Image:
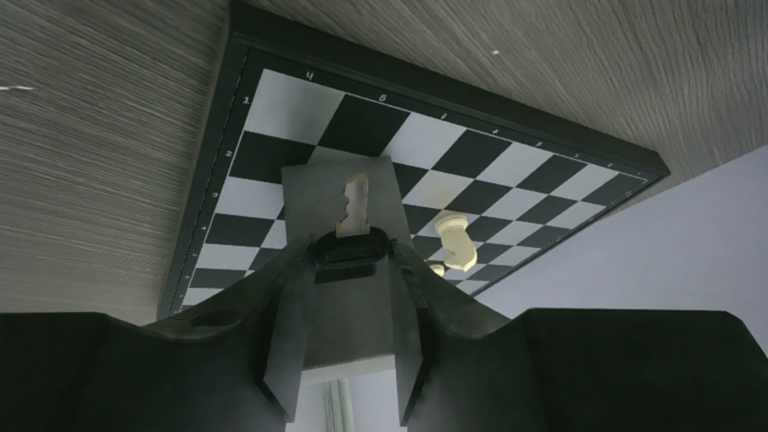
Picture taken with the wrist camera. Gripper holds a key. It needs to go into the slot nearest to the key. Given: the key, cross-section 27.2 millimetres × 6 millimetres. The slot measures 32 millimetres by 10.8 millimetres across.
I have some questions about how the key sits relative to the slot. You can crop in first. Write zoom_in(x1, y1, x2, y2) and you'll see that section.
zoom_in(190, 70, 510, 390)
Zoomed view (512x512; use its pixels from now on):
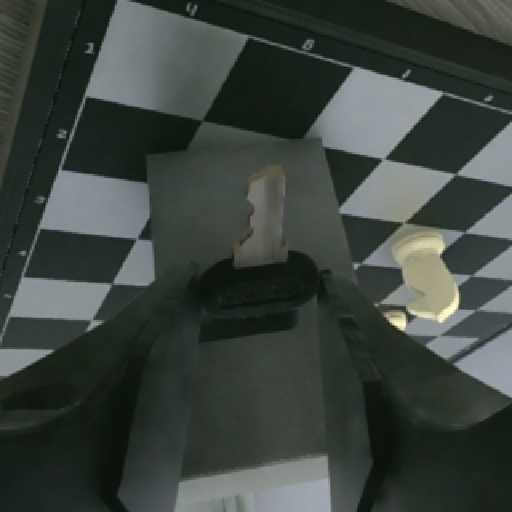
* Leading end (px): (259, 307)
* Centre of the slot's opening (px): (242, 318)
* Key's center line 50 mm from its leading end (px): (260, 212)
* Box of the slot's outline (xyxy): [184, 294, 301, 345]
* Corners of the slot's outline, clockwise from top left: (184, 309), (295, 294), (301, 328), (187, 345)
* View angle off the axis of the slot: 25 degrees
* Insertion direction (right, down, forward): [-0.06, 0.53, 0.85]
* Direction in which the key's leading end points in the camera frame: [-0.08, 0.43, 0.90]
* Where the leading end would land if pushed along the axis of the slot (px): (259, 349)
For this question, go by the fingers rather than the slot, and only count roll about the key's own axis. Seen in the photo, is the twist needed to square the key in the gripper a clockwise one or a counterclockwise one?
It's a clockwise twist.
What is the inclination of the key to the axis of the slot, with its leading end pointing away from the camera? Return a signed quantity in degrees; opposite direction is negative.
6
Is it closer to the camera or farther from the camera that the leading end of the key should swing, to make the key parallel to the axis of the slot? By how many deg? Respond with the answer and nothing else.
Closer, 6 degrees
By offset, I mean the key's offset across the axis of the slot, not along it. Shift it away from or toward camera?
Away
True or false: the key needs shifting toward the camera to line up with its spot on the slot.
False
